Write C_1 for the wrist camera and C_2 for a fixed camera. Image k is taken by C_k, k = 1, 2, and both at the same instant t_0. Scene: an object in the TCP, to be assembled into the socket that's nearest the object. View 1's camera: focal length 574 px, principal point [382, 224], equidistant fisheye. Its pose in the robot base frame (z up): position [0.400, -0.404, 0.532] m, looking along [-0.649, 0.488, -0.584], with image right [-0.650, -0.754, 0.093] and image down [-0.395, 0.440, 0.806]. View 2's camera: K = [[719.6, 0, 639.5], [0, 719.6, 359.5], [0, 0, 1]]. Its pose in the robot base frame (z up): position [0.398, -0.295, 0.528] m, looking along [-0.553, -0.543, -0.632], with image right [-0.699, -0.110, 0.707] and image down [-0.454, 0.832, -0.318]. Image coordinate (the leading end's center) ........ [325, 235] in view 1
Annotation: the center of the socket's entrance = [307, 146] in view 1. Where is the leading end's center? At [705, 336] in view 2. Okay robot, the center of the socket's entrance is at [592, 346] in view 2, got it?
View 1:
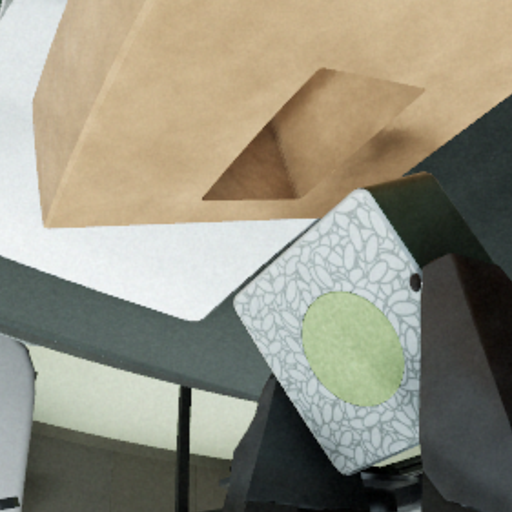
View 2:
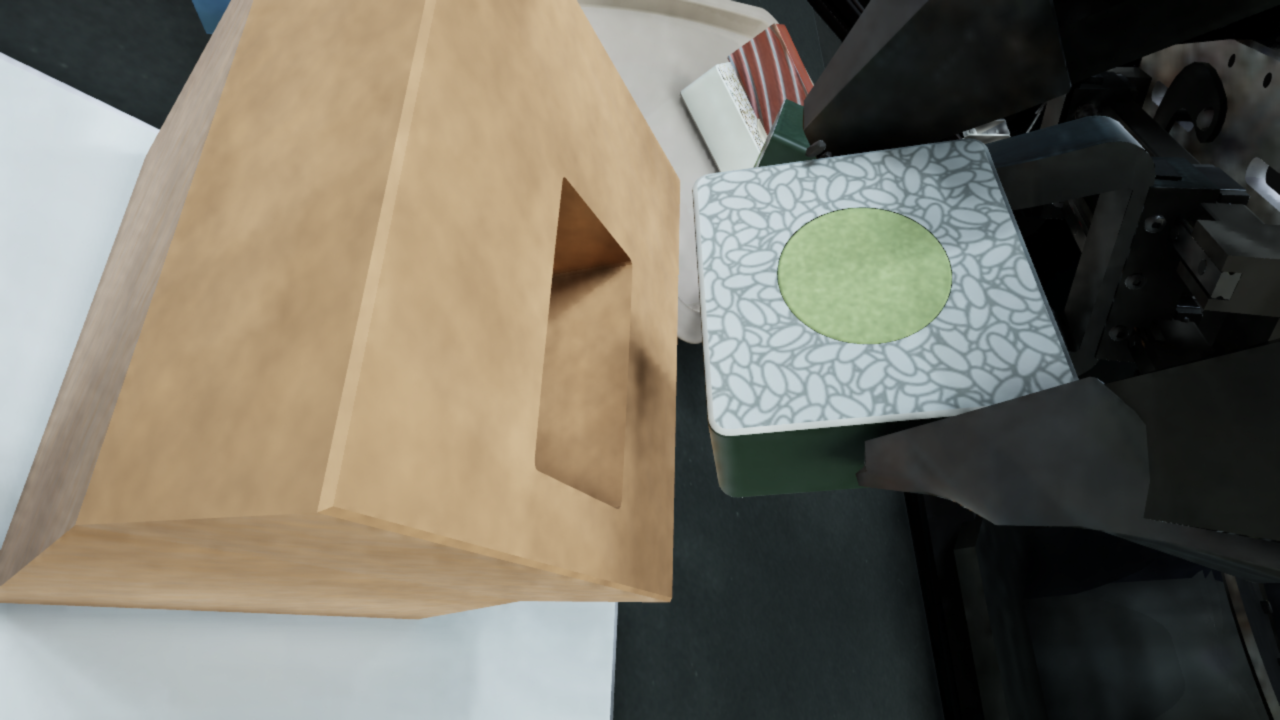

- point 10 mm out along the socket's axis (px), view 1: [324, 195]
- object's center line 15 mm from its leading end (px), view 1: [373, 310]
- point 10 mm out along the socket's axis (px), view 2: [659, 337]
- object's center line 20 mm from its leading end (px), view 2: [866, 321]
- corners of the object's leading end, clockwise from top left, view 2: [690, 173], [703, 269], [719, 499], [708, 435]
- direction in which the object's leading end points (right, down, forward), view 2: [-0.99, 0.09, 0.13]
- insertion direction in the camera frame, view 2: [-0.92, 0.12, 0.37]
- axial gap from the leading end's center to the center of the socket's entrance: 16.8 mm
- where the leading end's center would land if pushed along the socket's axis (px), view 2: [587, 352]
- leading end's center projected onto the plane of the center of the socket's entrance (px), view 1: [297, 150]
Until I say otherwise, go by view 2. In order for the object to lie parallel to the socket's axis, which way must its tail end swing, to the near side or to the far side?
near side
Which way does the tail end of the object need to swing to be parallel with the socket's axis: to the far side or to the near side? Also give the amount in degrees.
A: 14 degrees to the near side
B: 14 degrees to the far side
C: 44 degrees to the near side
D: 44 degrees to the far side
A
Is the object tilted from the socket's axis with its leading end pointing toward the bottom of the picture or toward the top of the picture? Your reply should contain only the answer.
up
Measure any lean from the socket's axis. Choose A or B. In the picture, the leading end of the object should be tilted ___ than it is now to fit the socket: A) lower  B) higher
A
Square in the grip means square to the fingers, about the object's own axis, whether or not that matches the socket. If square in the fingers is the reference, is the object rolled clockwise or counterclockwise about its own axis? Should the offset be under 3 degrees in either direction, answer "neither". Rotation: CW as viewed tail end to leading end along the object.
clockwise
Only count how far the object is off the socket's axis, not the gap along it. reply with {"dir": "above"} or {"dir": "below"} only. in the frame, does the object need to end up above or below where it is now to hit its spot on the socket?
{"dir": "above"}
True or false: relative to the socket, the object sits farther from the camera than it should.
False
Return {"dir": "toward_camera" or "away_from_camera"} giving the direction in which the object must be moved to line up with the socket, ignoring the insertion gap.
{"dir": "away_from_camera"}
